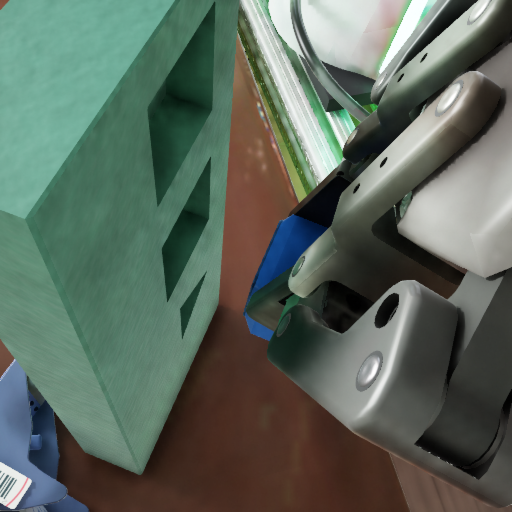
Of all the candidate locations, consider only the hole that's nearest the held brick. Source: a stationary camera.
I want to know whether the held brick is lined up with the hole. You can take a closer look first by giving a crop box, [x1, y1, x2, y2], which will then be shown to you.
[90, 60, 350, 320]
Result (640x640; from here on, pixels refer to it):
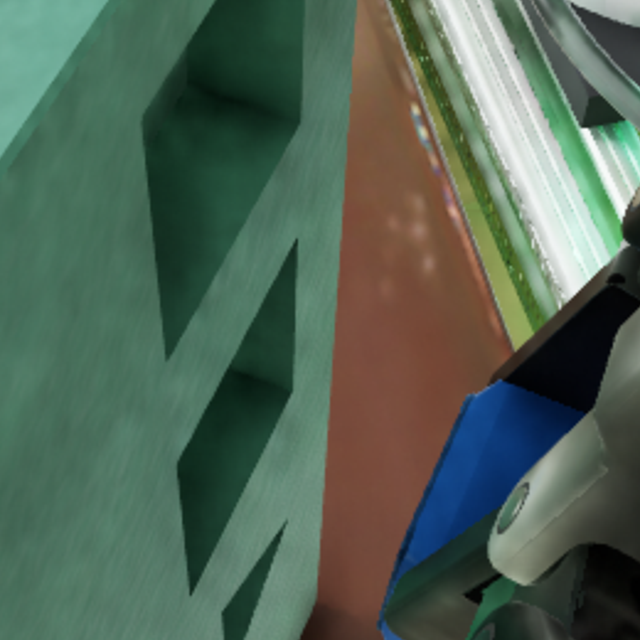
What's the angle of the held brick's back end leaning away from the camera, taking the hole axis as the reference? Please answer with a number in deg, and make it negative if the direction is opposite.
2.5
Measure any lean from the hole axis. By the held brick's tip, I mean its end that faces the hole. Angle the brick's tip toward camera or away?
away
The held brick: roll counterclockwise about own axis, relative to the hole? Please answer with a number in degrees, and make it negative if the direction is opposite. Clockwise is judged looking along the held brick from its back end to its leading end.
-1.1
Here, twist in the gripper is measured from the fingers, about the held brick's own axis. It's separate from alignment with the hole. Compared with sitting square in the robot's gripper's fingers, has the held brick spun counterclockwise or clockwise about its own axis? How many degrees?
1.3° clockwise
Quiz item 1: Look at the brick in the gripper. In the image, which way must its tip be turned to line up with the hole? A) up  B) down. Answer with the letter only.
B
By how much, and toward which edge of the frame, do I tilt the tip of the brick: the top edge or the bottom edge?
2.1° toward the bottom edge
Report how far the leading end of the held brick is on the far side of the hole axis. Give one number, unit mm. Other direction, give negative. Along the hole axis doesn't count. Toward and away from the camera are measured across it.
2.5
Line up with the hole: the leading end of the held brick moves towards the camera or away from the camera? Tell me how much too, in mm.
2.5 mm towards
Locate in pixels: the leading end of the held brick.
[421, 511]
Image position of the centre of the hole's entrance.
[242, 423]
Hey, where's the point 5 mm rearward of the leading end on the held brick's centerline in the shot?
[456, 526]
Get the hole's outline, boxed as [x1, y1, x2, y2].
[176, 235, 297, 598]
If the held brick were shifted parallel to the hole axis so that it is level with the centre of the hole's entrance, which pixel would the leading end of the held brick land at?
[238, 444]
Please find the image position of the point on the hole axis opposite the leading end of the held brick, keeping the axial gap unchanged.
[427, 491]
